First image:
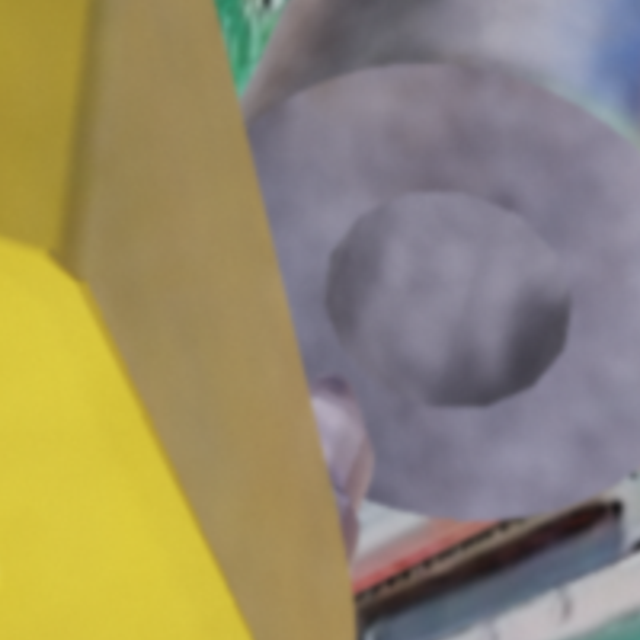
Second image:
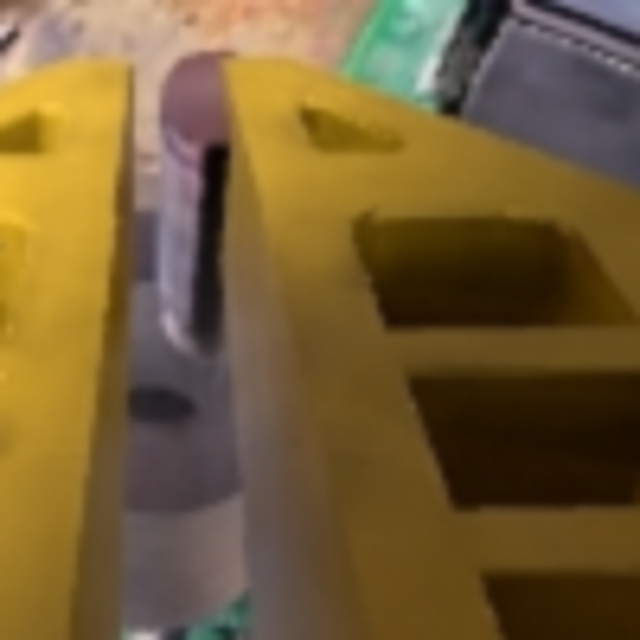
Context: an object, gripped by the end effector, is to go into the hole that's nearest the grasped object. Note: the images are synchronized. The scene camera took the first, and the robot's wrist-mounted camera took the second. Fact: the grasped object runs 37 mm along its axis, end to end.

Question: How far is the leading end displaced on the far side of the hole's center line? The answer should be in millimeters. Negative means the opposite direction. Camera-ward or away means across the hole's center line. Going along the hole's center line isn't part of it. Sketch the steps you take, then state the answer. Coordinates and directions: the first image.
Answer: The first image: leading end at [332, 391], hole at [447, 302]
The second image: leading end at [200, 349], hole at [158, 349]
Let g be the gap along the axis, d the offset away from the first image's camera, and s the offset to the right in the first image
s ≈ -3.7 mm
In the first image it looks 5.5 mm out along the axis: 0.55 g + 0.84 d + 0.02 s = 5.5
In the second image it looks 3.4 mm across the axis (right is positive): 0.93 d - 0.37 s = 3.4
Solving: g = 6.8 mm, d = 2.2 mm
So: 2.2
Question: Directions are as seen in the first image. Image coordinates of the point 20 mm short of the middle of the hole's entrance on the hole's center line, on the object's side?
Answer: [366, 550]
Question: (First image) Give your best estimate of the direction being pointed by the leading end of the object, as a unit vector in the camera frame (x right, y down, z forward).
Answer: [0.16, -0.51, 0.84]
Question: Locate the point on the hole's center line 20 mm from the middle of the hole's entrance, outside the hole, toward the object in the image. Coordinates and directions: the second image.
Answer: [165, 233]
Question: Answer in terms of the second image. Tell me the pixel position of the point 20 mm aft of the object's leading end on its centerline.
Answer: [207, 226]
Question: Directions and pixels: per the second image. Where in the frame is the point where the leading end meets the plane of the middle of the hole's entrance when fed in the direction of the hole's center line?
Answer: [196, 385]
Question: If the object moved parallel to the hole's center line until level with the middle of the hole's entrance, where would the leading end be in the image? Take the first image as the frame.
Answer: [361, 312]
